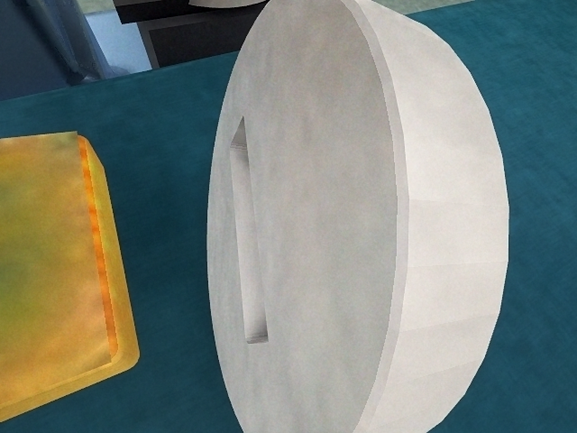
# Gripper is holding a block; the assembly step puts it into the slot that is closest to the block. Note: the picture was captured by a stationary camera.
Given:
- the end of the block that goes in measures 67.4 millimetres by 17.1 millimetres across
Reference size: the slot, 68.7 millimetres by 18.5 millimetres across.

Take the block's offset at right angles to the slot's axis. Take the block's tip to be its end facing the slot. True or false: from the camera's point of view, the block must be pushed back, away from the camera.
False
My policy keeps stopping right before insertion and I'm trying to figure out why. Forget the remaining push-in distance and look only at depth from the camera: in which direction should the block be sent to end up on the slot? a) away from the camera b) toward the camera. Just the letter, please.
b
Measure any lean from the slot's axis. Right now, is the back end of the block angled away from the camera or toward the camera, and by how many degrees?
Away from the camera, 4 degrees
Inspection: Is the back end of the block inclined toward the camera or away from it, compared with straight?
The back end is inclined 4° away from the camera.
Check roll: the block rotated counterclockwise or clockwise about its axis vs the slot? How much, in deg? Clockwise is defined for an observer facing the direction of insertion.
11° counterclockwise
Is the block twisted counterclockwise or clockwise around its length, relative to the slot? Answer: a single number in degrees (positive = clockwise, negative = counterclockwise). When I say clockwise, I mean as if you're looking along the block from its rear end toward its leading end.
-11
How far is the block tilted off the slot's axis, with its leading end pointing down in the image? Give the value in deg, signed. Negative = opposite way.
-16
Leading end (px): (114, 237)
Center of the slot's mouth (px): (244, 223)
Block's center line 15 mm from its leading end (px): (48, 253)
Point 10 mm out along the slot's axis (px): (211, 222)
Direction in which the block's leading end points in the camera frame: [0.89, -0.25, 0.38]
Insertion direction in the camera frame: [0.90, 0.03, 0.44]
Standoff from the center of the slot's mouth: 35.1 mm
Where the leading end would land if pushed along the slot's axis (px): (237, 237)
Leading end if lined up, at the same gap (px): (112, 220)
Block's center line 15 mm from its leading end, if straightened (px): (45, 237)
